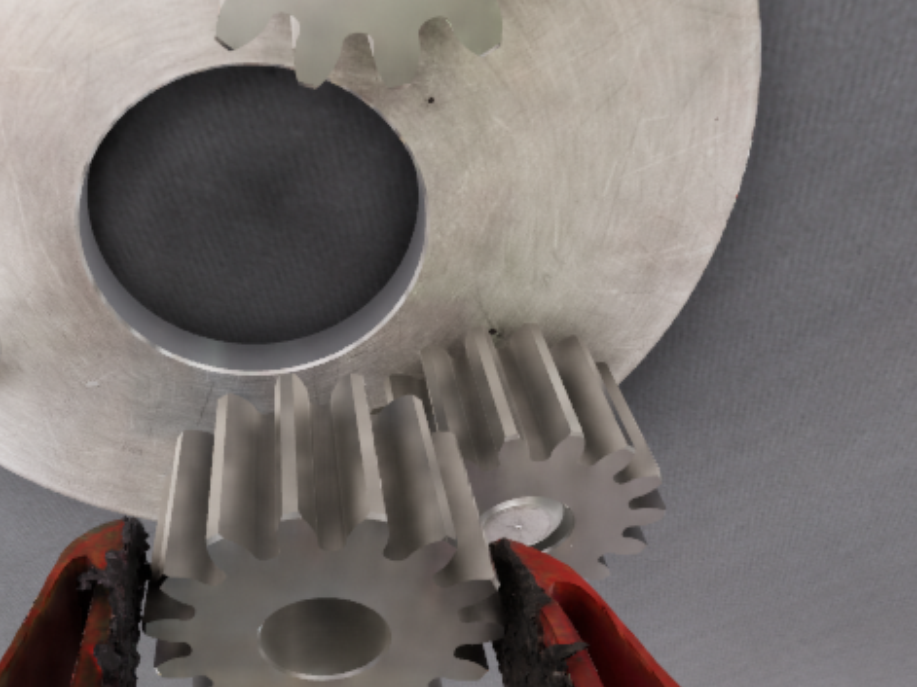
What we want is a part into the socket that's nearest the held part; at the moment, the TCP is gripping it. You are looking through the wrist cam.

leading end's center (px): (313, 492)
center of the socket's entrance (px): (252, 242)
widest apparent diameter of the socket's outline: 349 px
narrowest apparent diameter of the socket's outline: 304 px
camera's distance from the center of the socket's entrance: 11.8 cm
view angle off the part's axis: 44 degrees
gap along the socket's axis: 28 mm
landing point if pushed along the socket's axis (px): (306, 366)
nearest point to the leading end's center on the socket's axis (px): (249, 363)
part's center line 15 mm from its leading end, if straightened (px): (319, 581)
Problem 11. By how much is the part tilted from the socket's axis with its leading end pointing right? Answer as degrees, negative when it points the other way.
0
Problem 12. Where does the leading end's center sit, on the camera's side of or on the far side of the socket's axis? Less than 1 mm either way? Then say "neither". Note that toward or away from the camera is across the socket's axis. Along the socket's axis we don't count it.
far side
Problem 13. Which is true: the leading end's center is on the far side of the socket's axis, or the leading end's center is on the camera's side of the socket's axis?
far side
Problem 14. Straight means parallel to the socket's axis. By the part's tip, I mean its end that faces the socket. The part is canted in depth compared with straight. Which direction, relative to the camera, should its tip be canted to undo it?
Toward the camera
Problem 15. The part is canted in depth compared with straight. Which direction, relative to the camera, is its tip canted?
Away from the camera
